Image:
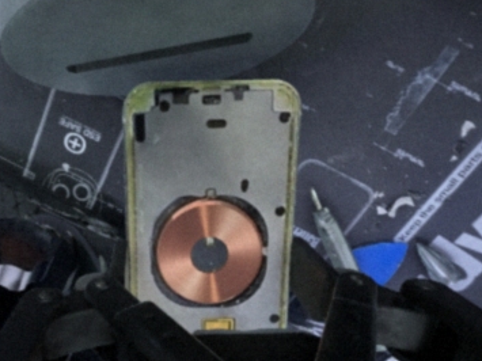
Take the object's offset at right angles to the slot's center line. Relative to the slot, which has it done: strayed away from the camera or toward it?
away
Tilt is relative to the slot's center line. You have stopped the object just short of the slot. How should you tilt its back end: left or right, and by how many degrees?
Right, 6°
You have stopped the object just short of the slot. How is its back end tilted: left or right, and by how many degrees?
Left, 6°
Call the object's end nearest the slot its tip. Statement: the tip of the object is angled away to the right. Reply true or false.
true
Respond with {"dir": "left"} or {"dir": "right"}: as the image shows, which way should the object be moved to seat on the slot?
{"dir": "left"}
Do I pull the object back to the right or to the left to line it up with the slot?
left
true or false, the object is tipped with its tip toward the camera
true
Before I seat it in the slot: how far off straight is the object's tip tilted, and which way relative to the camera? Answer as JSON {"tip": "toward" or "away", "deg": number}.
{"tip": "toward", "deg": 5}
